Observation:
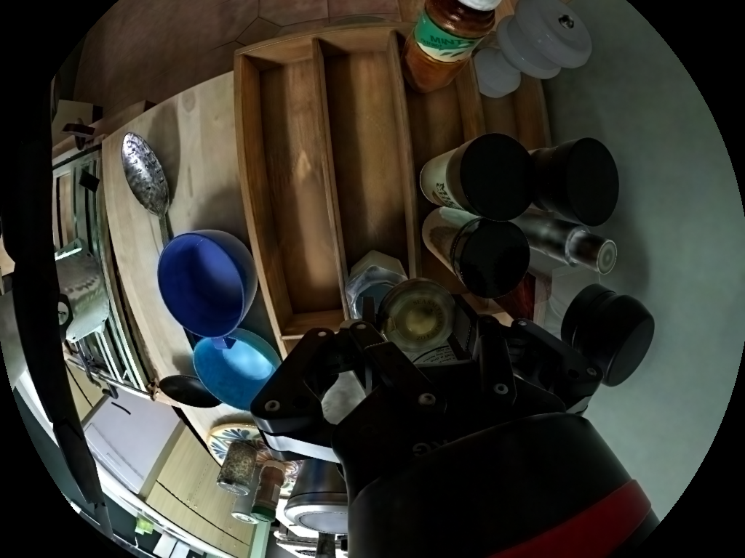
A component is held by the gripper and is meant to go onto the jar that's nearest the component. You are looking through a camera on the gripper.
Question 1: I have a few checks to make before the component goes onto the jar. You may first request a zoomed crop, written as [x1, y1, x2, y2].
[320, 220, 520, 420]
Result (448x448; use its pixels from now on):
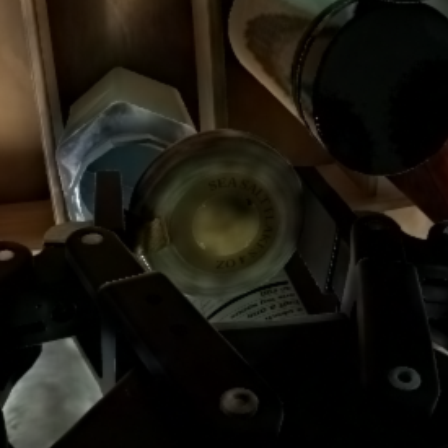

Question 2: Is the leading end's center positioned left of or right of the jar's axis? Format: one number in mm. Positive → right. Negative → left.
22

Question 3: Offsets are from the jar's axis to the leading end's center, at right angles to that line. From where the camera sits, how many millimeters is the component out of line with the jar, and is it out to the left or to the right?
22 mm, to the right
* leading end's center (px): x=217, y=214
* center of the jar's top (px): x=137, y=204
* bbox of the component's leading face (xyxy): [128, 128, 301, 290]
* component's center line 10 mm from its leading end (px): x=224, y=230
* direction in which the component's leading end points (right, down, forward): [-0.04, -0.27, 0.96]
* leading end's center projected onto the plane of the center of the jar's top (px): x=204, y=184
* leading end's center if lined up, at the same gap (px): x=142, y=236
